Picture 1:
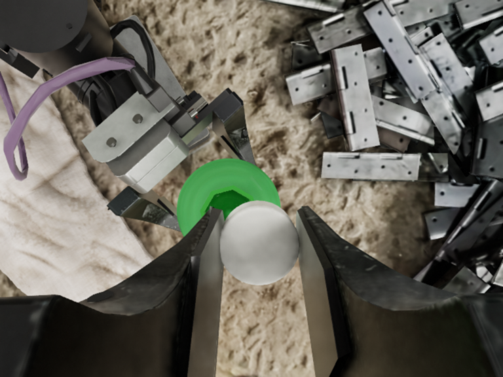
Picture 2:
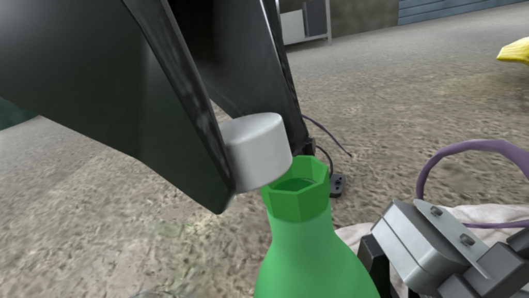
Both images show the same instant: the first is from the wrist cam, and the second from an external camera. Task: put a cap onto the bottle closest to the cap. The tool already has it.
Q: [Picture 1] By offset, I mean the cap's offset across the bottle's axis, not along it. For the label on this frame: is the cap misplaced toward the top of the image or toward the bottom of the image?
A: Bottom
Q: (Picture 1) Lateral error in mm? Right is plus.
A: 11.6 mm
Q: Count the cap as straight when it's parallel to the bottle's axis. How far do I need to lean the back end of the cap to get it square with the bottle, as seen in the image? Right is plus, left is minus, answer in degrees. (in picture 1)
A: 3°
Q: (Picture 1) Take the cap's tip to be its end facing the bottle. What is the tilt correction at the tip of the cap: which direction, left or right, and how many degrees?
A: Left, 3°
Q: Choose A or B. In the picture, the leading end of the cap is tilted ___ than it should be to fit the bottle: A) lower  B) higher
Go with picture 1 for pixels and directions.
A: B
